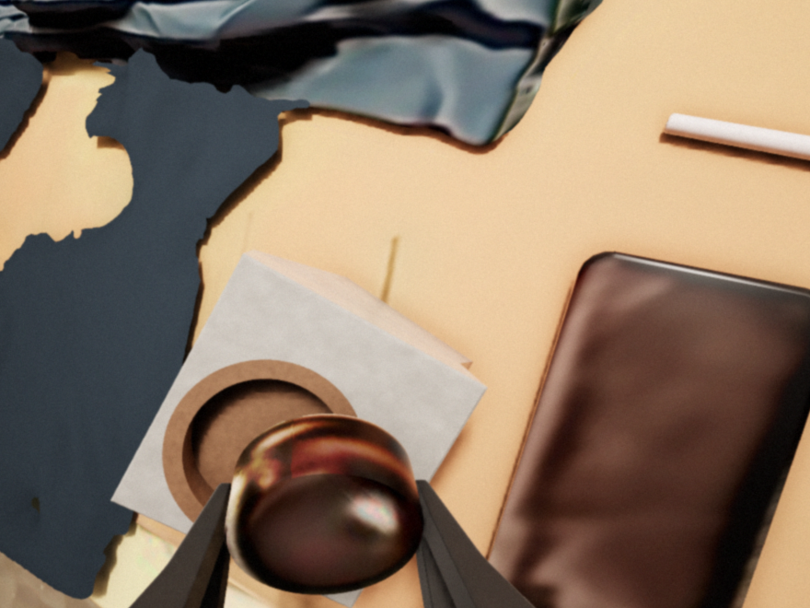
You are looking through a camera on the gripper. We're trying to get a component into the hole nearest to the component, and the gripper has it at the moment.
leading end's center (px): (323, 478)
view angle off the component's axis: 50°
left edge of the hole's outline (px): (182, 454)
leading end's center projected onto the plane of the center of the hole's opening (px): (322, 453)
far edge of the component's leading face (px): (317, 534)
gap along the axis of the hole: 16 mm
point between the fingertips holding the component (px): (323, 493)
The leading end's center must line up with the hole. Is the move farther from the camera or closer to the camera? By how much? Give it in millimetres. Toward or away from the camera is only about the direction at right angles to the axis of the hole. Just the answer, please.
farther, 2 mm
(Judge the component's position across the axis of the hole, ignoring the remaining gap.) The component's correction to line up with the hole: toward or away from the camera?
Away
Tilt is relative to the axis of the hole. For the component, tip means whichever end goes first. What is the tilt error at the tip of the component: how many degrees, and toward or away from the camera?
21° toward the camera
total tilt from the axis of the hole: 21°
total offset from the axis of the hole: 19 mm
